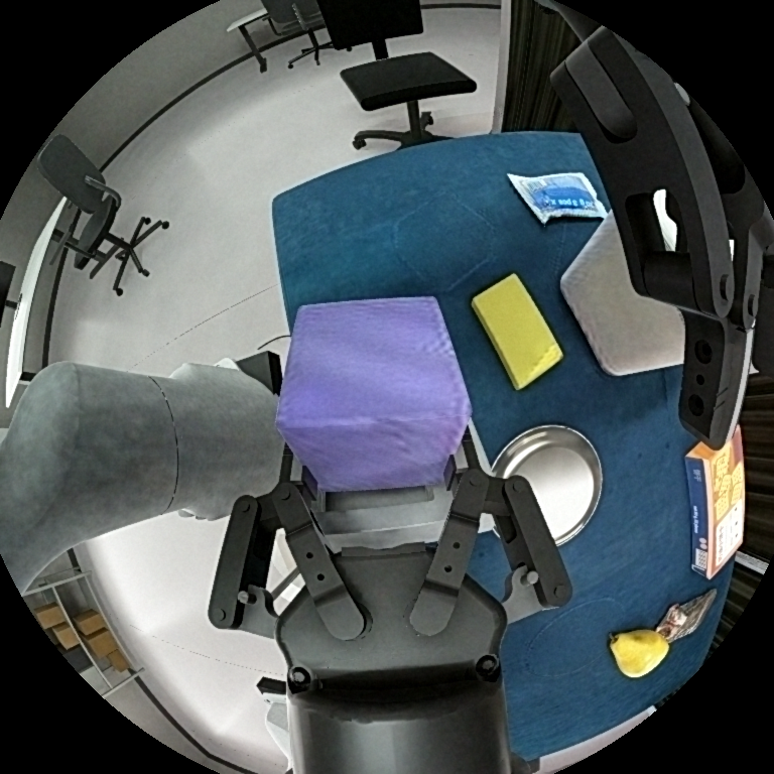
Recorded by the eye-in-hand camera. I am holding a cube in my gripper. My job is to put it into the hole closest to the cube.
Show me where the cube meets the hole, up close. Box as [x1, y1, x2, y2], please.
[270, 260, 550, 540]
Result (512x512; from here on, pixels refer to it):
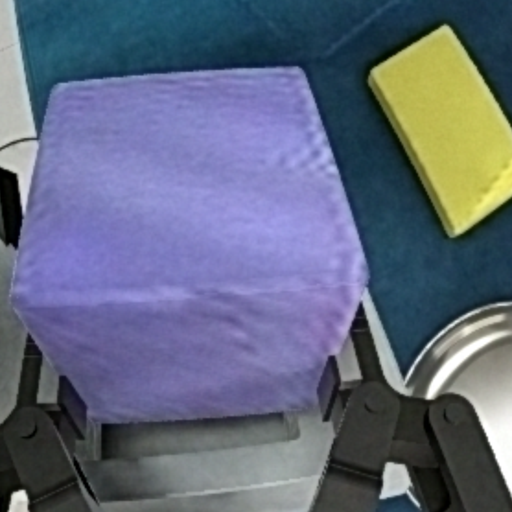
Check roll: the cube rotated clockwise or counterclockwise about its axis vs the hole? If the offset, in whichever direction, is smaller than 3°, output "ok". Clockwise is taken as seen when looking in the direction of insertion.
ok
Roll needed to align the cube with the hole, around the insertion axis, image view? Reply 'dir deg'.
ccw 2
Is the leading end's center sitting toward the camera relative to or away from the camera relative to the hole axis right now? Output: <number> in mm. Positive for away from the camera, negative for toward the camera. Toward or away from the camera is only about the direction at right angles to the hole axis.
2.8
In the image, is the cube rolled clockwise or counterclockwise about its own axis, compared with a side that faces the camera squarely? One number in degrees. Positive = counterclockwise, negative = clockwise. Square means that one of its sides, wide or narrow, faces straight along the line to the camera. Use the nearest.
-2
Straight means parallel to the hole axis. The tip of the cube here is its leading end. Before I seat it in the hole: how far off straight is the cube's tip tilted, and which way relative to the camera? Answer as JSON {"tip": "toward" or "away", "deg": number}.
{"tip": "away", "deg": 10}
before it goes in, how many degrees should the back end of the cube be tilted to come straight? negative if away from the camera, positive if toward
-10°
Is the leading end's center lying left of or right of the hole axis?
right
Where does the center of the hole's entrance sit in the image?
(182, 362)
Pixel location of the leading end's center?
(196, 318)
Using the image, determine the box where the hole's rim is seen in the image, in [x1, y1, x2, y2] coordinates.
[81, 278, 302, 461]
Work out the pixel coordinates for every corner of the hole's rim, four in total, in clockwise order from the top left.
(89, 297), (264, 278), (302, 438), (81, 461)
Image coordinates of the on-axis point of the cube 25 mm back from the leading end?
(192, 276)
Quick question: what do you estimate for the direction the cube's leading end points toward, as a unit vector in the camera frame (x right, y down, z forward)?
[0.02, 0.62, 0.78]
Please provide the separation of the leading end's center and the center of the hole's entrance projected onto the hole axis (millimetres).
20.0 mm
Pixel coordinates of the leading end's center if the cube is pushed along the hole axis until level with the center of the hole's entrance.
(200, 353)
